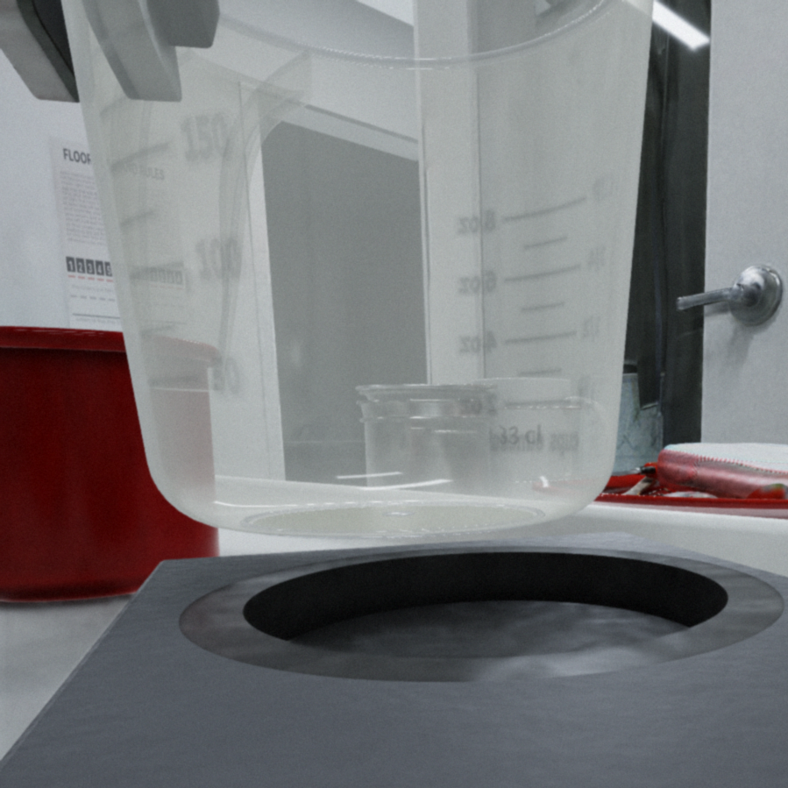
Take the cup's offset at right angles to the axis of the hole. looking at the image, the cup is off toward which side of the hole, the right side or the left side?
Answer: the left side
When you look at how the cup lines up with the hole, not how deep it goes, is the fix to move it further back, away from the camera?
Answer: No
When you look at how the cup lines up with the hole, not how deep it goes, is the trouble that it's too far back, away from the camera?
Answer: Yes
